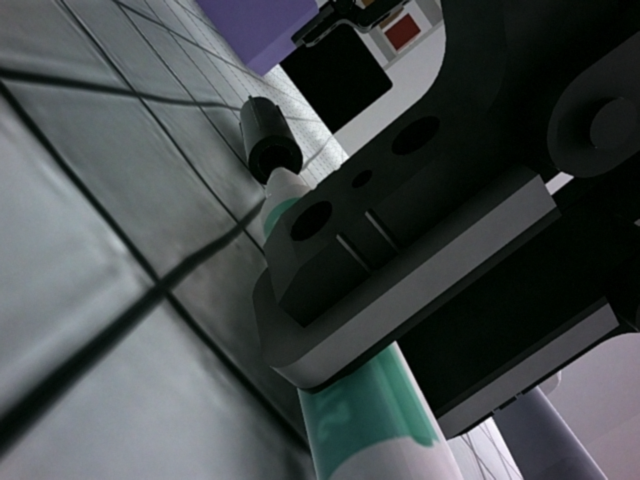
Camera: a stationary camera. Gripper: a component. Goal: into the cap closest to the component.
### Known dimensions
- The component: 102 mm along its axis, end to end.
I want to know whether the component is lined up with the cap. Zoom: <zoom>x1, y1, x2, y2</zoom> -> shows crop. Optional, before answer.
<zoom>220, 100, 340, 220</zoom>
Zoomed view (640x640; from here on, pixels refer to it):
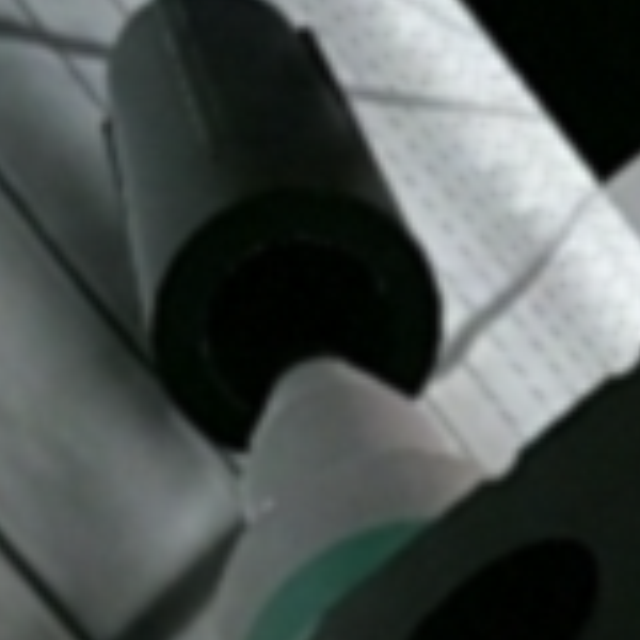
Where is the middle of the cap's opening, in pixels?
[300, 331]
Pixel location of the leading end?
[311, 381]
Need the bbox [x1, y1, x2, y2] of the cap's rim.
[204, 241, 393, 418]
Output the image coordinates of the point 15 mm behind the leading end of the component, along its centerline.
[353, 498]
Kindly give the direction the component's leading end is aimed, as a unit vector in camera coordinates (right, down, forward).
[-0.20, -0.48, 0.85]
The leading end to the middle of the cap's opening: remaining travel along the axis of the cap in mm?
7.6 mm
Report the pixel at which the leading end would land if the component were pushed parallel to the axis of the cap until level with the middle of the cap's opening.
[290, 322]
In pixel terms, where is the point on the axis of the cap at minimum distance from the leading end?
[321, 390]
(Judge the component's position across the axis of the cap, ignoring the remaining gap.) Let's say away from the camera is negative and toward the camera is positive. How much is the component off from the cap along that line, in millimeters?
+0.7 mm
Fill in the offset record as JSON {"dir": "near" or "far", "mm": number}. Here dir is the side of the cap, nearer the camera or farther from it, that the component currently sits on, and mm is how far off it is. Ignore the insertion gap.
{"dir": "near", "mm": 0.7}
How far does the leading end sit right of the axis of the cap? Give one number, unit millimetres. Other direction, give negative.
-0.3
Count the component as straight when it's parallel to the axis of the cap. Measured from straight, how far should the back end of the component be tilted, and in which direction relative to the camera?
3.3°, away from the camera
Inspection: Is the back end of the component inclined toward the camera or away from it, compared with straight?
The back end is inclined 3.3° toward the camera.
